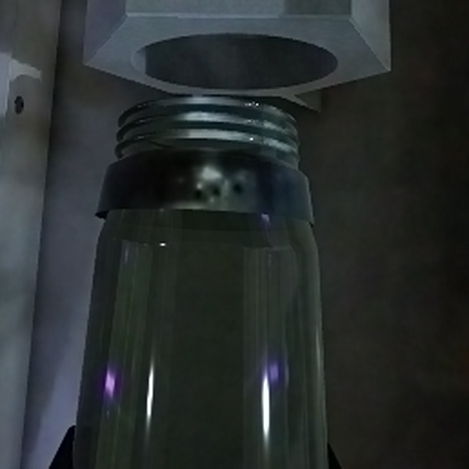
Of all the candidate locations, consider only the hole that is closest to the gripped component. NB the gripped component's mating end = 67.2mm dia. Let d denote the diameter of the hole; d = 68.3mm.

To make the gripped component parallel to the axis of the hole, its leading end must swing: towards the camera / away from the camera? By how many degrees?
towards, 11 degrees
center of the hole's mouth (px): (232, 68)
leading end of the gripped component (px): (207, 127)
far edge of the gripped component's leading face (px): (208, 150)
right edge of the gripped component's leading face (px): (297, 130)
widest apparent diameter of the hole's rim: 207 px
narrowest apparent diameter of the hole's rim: 57 px
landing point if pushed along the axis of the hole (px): (209, 72)
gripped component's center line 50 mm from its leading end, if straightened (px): (201, 276)
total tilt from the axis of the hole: 11 degrees
